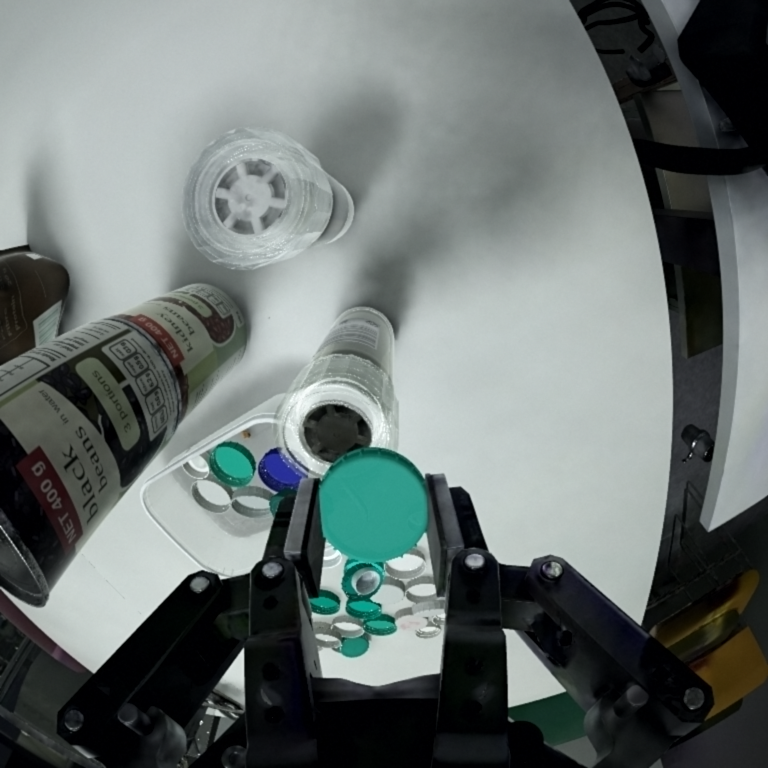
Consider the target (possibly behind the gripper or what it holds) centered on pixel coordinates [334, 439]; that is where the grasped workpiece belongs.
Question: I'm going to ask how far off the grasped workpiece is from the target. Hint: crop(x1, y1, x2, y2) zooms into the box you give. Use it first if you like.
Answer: crop(220, 360, 570, 710)
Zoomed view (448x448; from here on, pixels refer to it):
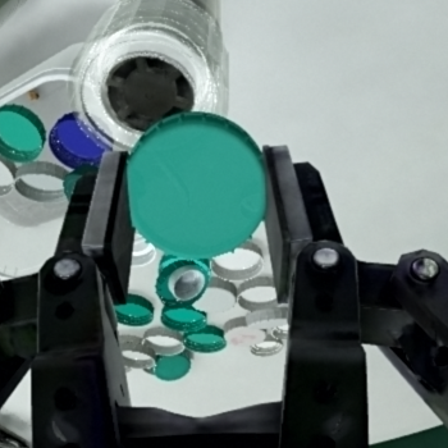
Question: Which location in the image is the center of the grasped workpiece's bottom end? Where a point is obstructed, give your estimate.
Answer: [196, 183]
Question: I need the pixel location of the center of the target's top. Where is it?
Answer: [146, 101]
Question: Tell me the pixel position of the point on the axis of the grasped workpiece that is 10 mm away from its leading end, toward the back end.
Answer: [195, 192]
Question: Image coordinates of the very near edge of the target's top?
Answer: [155, 25]
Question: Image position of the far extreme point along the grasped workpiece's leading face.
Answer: [183, 248]
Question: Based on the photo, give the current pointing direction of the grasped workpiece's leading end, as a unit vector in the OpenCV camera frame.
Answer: [-0.01, 0.08, 1.00]
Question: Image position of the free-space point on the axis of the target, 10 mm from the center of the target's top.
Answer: [140, 121]
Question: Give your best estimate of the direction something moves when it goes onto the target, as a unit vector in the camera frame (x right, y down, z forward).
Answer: [0.03, -0.40, 0.92]
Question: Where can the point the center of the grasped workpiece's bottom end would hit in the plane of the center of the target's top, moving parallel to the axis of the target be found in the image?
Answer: [198, 155]
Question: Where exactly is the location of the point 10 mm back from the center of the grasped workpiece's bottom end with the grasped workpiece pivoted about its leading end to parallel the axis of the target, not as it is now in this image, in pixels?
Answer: [194, 207]
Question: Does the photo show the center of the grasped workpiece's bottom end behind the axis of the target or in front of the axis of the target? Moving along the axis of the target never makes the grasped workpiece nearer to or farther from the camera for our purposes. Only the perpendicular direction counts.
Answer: Behind
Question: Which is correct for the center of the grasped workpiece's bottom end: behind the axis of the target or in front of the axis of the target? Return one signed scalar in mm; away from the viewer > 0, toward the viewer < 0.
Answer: +16.1
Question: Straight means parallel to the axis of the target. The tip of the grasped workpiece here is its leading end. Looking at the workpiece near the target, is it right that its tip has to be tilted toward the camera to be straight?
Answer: Yes
